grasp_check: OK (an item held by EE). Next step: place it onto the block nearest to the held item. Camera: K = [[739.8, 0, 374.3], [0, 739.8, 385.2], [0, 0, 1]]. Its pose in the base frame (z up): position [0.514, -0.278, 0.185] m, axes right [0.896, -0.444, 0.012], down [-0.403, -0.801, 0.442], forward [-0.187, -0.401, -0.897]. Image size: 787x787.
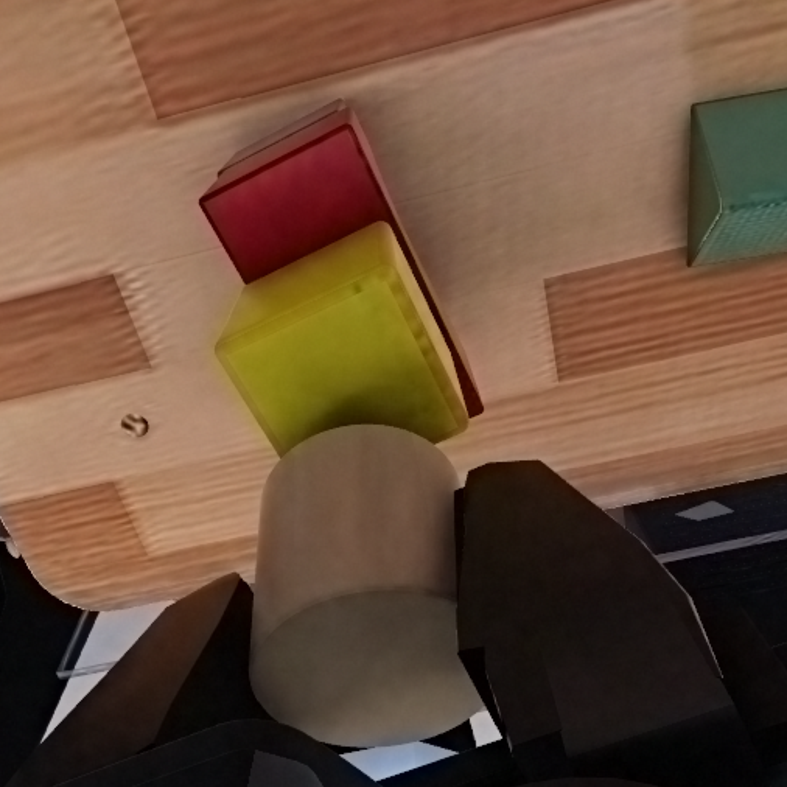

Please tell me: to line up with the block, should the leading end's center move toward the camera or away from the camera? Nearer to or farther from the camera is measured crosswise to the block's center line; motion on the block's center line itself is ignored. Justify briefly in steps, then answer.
Leading end at (361, 503), block at (343, 393)
Gap along the axis ≈ 8.2 mm
Pushed straight on, it lands at (362, 473)
Its miss has a component of 78.8 px away from the camera
Scale that way ≈ 5.76 px/mm
Offset = 78.8 / 5.76 = 13.7 mm
Final answer: toward
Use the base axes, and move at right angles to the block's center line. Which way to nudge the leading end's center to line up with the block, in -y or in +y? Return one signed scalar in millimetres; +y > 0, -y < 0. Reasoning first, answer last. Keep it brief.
Move right ≈ -3.1 mm, along [0.88, -0.48, 0.00]
Move away from the camera ≈ -13.7 mm, along [-0.48, -0.88, 0.00]
y: -3.1 × -0.48 + -13.7 × -0.88 = 13.5 mm
Final answer: 13.5
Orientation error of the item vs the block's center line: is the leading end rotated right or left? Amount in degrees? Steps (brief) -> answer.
Leading end at (361, 503)
20 mm back along its center line: (372, 613)
If it were straight, that would be at (361, 600)
The difference has a component of 12.3 px right
At about 8.23 px/mm, that's 12.3 / 8.23 = 1.5 mm
Its rear end leans asin(1.5 / 20) = 4° that way, so its leading end points left
Final answer: left, 4°
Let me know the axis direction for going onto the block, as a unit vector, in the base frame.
[0.00, 0.00, -1.00]
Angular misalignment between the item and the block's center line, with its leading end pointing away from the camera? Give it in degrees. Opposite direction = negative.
-6
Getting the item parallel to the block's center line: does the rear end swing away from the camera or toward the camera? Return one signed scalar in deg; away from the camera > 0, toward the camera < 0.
-6
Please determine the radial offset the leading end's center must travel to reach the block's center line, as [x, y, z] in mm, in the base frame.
[3.8, 13.5, 0.0]
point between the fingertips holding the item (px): (379, 576)
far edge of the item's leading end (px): (358, 575)
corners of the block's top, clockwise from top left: (207, 352), (388, 265), (472, 432), (305, 502)
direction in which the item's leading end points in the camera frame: [-0.08, -0.54, 0.84]
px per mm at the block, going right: 6.8
